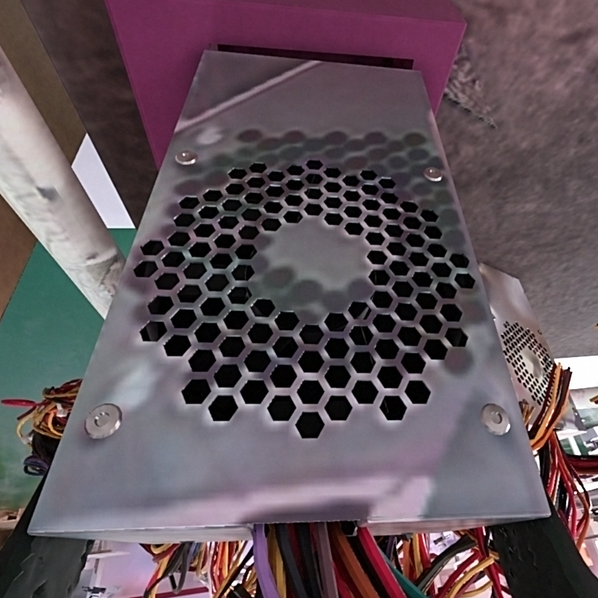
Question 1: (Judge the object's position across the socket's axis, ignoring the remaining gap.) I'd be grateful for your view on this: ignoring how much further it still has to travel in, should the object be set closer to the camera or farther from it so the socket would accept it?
farther
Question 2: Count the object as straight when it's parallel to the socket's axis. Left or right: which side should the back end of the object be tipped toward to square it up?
Right
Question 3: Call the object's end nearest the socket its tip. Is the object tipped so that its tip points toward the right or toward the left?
Its tip points toward the right.
